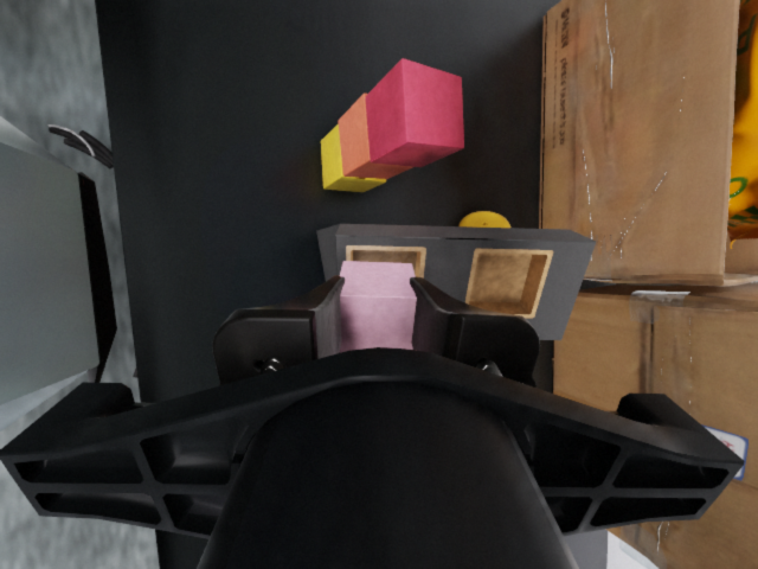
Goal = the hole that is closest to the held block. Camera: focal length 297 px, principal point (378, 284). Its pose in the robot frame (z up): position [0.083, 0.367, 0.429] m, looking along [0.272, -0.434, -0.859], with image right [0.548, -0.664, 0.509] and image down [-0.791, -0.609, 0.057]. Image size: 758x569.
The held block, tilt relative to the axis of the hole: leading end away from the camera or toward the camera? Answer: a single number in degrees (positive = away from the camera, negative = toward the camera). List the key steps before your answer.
If it were straight, the held block would be seen about 27° from end-on
It's seen about 31° from end-on
Its back end leans 31 - 27 = 4° away from the camera, so its leading end points toward the camera
=> -4
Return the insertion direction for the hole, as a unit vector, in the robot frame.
[0.58, -0.13, -0.80]
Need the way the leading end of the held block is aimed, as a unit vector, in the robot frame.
[0.62, -0.07, -0.78]
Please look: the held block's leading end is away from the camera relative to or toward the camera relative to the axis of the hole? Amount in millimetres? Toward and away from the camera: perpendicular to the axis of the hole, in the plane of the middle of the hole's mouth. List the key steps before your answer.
Leading end at (376, 291), hole at (384, 282)
Gap along the axis ≈ 14.0 mm
Pushed straight in, it lands at (376, 280)
Its miss has a component of 2.6 px toward the camera
Scale that way ≈ 1.59 px/mm
Offset = 2.6 / 1.59 = 1.6 mm
=> toward, 1.6 mm
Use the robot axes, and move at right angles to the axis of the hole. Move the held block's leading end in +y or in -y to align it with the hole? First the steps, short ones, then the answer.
Move right ≈ 4.8 mm, along [0.57, -0.65, 0.51]
Move away from the camera ≈ 1.6 mm, along [-0.58, -0.75, -0.30]
y: 4.8 × -0.65 + 1.6 × -0.75 = -4.3 mm
=> -y
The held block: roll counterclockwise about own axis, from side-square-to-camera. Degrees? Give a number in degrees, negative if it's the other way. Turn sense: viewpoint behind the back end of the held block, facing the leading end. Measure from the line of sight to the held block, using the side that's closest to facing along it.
-3
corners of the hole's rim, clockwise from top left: (350, 249), (421, 251), (415, 312), (351, 311)
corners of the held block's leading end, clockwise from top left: (342, 260), (412, 262), (406, 319), (343, 317)
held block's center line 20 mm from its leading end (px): (376, 313)
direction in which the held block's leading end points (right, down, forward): [-0.01, -0.50, 0.87]
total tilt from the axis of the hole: 4°
